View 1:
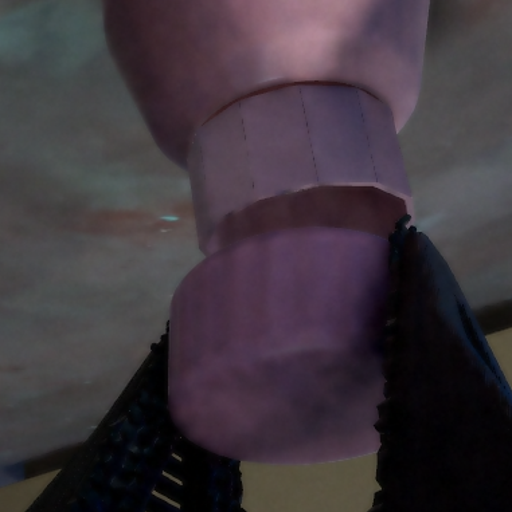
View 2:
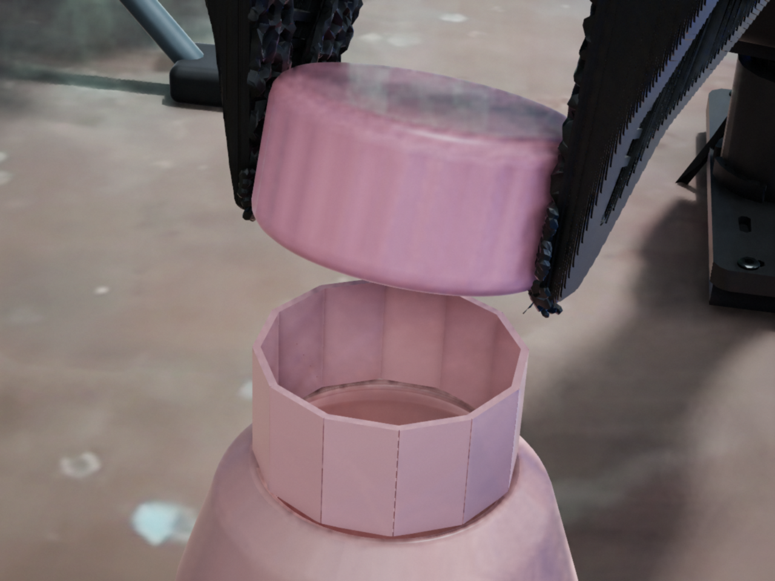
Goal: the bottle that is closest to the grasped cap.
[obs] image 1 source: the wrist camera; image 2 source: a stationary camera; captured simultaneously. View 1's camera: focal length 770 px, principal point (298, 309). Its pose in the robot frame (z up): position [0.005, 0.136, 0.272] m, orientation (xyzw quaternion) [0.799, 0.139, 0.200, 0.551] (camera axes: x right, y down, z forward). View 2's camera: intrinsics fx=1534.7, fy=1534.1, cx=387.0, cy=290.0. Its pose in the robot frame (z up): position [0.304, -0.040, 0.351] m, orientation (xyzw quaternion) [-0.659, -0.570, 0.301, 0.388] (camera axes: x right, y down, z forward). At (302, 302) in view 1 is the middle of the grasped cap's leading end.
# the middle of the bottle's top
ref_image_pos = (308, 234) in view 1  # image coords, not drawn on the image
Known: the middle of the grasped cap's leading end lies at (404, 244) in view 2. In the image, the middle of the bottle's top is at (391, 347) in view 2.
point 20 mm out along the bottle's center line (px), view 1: (325, 320)
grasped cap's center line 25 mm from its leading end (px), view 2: (432, 103)
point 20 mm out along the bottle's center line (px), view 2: (397, 247)
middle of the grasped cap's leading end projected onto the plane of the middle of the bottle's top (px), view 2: (399, 327)
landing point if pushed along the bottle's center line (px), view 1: (288, 228)
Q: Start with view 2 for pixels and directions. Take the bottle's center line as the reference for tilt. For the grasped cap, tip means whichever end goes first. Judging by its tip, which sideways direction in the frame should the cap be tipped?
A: Right
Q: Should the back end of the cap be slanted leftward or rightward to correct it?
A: It should be slanted leftward.
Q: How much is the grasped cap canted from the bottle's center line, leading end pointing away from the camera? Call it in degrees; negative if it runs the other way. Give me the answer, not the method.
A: -13
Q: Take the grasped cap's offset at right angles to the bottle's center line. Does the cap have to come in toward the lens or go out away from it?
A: in
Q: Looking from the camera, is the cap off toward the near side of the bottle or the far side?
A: Far side
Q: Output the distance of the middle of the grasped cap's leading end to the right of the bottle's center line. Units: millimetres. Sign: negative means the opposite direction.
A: 1.2
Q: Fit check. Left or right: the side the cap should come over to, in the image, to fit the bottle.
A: Left
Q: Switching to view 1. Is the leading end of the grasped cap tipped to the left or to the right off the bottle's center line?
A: right
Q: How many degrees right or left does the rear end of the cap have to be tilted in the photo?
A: 4° right.
